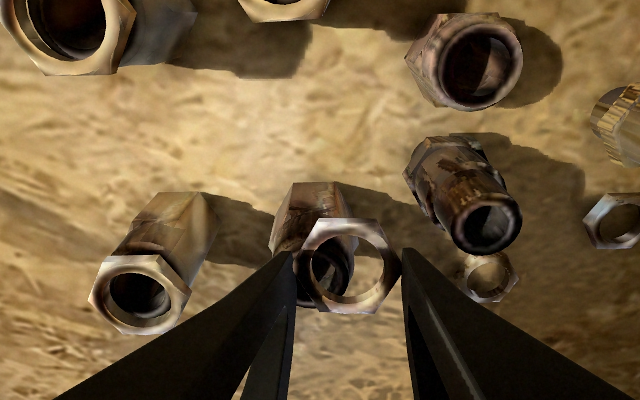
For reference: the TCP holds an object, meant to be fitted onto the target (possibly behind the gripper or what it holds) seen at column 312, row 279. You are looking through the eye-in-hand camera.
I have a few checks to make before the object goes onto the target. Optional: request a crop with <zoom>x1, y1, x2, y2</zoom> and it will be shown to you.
<zoom>200, 150, 430, 380</zoom>
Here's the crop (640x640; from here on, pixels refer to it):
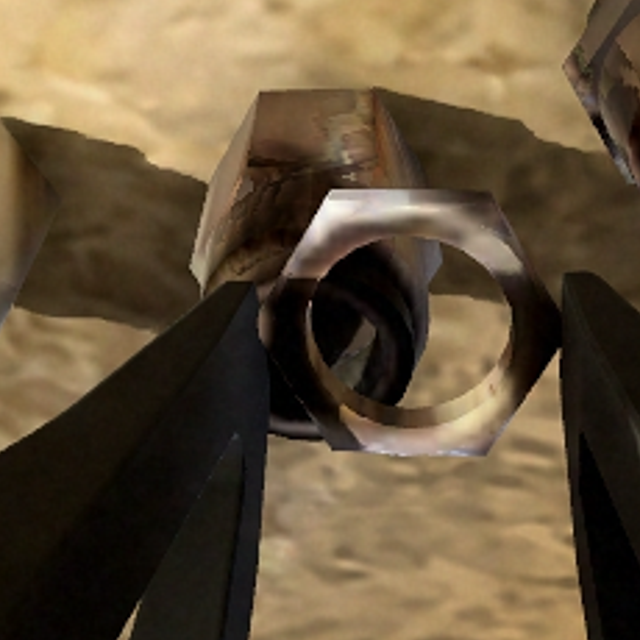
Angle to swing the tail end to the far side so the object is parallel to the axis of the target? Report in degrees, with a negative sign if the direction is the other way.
+9
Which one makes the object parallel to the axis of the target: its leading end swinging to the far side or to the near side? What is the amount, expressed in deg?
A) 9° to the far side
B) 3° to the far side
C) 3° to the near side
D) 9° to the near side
D
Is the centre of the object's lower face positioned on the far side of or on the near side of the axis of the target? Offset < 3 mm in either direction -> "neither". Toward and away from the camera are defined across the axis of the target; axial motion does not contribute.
Near side
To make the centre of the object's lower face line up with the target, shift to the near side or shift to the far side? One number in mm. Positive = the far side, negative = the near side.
+9.0
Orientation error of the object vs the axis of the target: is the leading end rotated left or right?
Right
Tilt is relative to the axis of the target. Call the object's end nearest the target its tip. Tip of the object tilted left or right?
Right
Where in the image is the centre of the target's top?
(313, 359)
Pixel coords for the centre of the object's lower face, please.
(409, 316)
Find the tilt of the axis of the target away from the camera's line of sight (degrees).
35°
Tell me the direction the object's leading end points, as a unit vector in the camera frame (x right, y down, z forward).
[0.08, -0.26, 0.96]
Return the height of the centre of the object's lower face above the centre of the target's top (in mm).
6.4 mm
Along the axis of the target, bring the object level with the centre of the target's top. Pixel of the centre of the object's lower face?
(406, 282)
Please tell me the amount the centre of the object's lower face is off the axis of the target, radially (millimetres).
13.2 mm
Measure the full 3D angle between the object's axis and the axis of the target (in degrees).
10°
